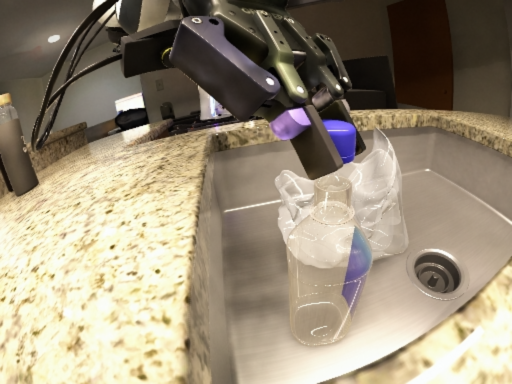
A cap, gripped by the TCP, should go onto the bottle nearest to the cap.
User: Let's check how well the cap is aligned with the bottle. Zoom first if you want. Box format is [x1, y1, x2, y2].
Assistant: [270, 100, 380, 210]
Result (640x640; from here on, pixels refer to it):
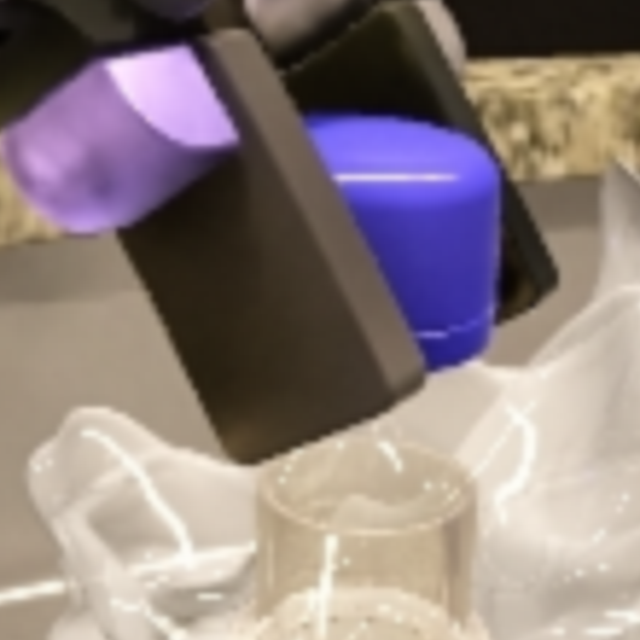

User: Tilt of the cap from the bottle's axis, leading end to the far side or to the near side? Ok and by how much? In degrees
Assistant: Far side, 1.7°

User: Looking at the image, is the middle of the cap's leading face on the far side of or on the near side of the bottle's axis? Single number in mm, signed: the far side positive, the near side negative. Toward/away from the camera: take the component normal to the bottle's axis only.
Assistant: +1.4

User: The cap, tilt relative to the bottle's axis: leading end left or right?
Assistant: Left
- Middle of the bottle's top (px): [366, 483]
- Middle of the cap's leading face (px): [353, 321]
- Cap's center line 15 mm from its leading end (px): [359, 184]
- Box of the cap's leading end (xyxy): [214, 276, 492, 377]
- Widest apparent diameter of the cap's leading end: 279 px
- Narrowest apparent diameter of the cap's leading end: 99 px
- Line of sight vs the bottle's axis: 64.2°
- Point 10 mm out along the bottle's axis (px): [368, 399]
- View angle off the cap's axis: 69.6°
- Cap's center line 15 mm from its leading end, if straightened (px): [350, 183]
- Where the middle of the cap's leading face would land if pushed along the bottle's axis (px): [351, 477]
